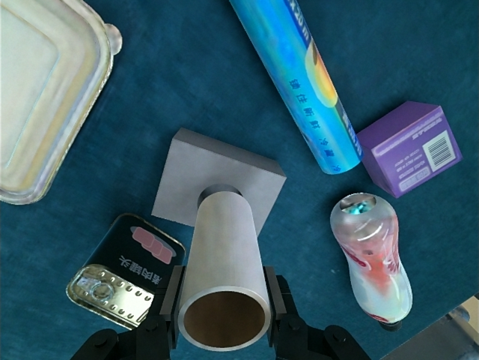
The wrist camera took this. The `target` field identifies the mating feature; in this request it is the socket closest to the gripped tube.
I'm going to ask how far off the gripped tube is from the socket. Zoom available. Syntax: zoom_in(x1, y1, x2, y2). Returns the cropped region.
zoom_in(140, 90, 390, 340)
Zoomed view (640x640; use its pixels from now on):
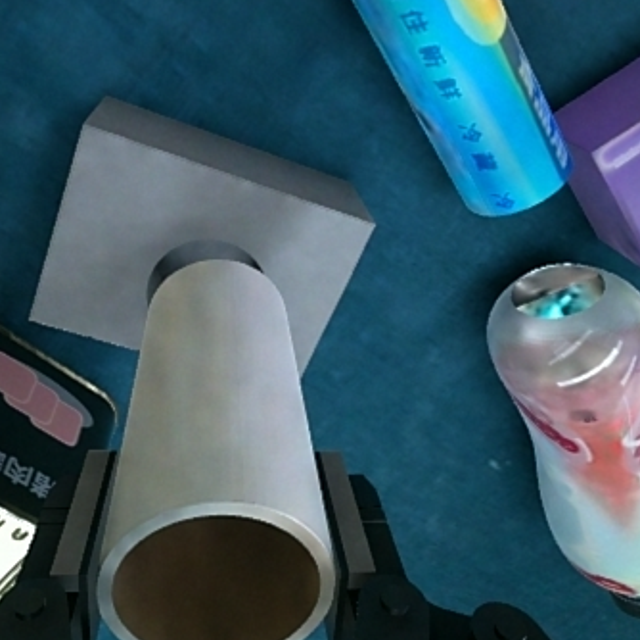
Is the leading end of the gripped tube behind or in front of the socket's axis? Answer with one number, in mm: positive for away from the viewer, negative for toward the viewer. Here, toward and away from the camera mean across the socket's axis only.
-9.4
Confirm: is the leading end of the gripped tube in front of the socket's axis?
yes
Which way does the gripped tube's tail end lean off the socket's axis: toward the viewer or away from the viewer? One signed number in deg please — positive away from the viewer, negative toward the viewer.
0
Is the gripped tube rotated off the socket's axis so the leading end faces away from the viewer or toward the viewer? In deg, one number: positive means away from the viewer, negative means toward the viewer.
0
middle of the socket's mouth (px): [207, 295]
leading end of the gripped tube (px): [217, 322]
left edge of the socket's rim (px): [145, 294]
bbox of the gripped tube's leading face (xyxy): [147, 259, 286, 380]
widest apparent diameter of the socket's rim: 121 px
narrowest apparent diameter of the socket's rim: 107 px
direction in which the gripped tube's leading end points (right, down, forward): [-0.05, -0.40, 0.92]
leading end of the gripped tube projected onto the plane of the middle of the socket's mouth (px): [217, 273]
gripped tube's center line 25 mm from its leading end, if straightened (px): [217, 368]
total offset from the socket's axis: 10.2 mm
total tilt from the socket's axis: 0 degrees
